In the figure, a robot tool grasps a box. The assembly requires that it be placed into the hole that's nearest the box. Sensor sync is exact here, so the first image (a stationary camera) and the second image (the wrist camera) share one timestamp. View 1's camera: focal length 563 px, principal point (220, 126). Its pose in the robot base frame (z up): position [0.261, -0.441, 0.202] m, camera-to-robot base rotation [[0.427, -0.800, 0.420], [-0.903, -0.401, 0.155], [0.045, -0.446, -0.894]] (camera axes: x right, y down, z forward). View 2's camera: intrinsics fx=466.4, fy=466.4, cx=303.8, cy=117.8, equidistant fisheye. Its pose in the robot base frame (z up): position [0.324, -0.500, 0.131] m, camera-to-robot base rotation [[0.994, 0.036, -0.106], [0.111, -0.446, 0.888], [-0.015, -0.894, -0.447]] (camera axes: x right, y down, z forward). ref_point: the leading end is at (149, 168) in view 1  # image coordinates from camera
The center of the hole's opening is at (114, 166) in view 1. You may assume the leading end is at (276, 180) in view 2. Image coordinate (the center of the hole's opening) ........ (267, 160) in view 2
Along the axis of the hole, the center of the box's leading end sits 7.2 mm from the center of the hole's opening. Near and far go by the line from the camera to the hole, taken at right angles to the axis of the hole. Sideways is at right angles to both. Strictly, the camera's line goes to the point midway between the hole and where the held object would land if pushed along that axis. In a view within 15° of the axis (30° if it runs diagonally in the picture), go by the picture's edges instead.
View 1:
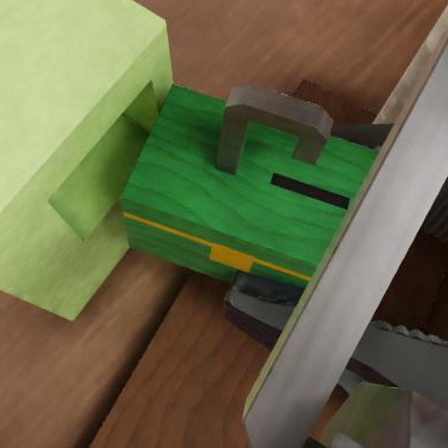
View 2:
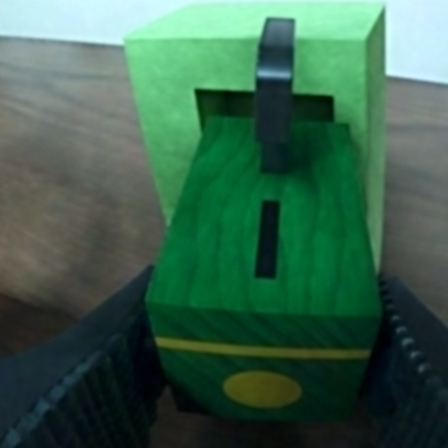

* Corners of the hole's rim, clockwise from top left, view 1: (151, 78), (163, 141), (83, 241), (46, 201)
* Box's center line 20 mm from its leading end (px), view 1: (223, 194)
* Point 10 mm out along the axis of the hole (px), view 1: (145, 188)
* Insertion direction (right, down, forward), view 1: [-0.82, -0.53, 0.22]
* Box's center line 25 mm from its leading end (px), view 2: (270, 251)
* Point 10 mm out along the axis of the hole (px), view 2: (253, 181)
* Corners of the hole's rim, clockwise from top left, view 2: (193, 88), (333, 95), (337, 226), (215, 209)
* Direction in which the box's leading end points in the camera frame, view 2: [-0.01, -0.46, 0.89]
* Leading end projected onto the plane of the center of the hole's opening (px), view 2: (285, 165)
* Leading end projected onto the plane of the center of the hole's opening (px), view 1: (127, 153)
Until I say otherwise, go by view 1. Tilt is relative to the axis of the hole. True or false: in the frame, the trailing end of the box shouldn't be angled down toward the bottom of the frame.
False
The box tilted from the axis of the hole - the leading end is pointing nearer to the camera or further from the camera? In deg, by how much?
5° nearer
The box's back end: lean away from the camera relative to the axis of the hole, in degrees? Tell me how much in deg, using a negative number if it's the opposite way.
5
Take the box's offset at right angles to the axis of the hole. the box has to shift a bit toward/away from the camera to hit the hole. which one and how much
toward, 2.0 mm
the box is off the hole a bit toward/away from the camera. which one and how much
away, 2.0 mm
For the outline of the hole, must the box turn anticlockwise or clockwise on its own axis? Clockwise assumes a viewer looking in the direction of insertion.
Anticlockwise
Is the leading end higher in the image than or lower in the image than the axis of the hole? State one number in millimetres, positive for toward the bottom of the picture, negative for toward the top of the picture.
-4.5
